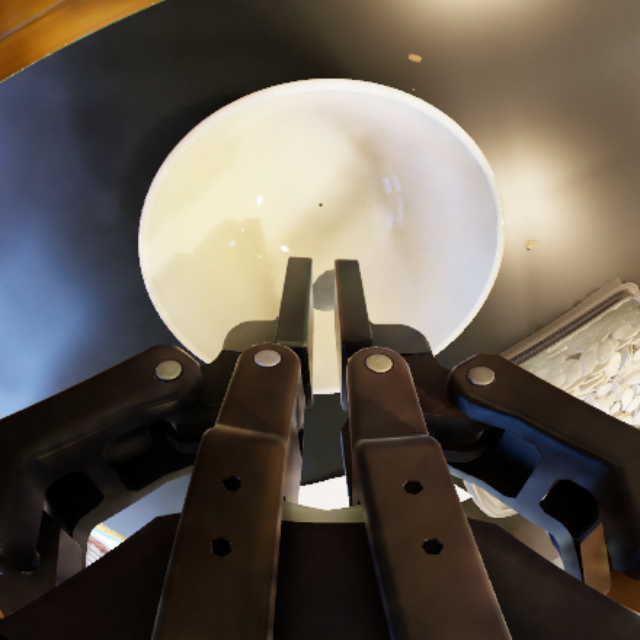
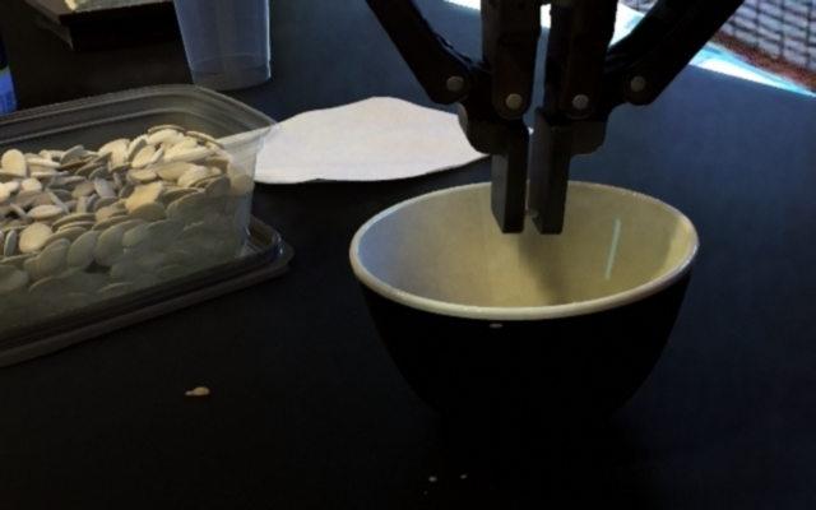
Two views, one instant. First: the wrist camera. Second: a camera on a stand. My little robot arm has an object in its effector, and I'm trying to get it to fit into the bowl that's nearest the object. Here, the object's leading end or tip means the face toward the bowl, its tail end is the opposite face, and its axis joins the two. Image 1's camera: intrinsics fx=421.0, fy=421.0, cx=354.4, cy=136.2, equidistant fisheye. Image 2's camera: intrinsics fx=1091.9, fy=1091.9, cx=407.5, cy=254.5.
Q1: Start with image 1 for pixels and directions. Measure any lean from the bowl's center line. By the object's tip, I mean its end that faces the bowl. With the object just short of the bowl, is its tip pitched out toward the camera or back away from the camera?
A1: Out toward the camera
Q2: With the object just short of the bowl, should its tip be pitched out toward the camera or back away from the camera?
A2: Back away from the camera
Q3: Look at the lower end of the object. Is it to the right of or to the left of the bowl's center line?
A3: left
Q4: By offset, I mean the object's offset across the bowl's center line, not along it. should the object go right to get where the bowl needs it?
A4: yes
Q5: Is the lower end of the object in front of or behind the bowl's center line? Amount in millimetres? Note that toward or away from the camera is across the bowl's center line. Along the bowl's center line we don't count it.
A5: behind, 0.5 mm
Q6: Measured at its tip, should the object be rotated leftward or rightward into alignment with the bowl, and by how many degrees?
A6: Leftward, 4°
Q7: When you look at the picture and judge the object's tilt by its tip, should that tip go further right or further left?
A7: The tip should go further left.
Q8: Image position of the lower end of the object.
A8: (329, 287)
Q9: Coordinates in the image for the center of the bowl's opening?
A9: (329, 274)
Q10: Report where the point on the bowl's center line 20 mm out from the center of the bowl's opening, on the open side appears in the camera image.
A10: (337, 318)
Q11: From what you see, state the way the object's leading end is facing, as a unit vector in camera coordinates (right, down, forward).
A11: [-0.12, -0.56, 0.82]
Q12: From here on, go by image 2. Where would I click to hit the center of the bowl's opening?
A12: (520, 235)
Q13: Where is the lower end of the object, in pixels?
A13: (521, 218)
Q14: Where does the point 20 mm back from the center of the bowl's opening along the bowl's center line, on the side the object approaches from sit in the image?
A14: (519, 178)
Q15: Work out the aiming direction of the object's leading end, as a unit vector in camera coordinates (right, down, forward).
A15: [0.08, 0.99, 0.09]
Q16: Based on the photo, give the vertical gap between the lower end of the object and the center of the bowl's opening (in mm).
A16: 5.7 mm
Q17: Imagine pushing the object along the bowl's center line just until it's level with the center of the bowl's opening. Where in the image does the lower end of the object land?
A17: (522, 234)
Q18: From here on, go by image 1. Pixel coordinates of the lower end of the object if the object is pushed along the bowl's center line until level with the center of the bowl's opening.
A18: (327, 276)
